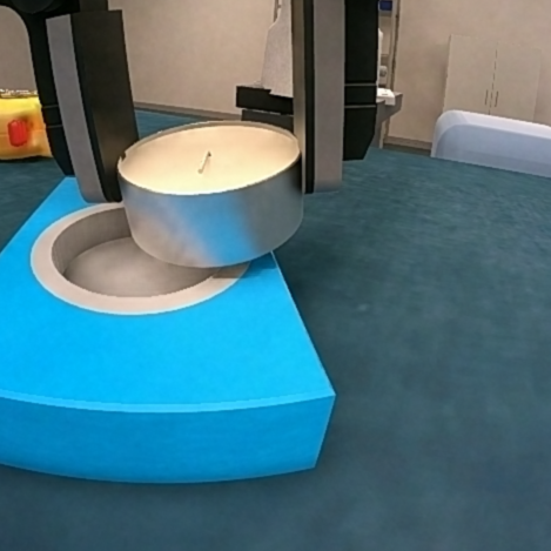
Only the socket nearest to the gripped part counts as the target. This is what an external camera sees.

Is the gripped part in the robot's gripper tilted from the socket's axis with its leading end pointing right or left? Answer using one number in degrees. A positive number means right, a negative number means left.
7.5

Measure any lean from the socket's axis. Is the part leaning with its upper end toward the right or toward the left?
Its upper end is leaning toward the left.

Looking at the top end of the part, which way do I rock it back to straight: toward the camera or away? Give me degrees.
Away from the camera, 5.7°

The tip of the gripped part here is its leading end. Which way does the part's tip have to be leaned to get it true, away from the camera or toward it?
Toward

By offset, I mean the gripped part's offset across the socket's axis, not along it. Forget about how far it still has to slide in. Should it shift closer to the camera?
Yes
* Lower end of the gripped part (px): [216, 213]
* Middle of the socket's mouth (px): [140, 241]
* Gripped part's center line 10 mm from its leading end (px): [210, 171]
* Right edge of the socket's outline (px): [231, 239]
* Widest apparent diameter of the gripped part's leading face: 173 px
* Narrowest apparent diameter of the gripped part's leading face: 91 px
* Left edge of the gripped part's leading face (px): [131, 224]
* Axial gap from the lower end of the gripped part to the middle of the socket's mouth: 6 mm
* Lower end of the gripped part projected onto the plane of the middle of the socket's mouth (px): [216, 235]
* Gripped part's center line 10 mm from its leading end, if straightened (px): [216, 169]
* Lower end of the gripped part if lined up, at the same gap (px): [138, 218]
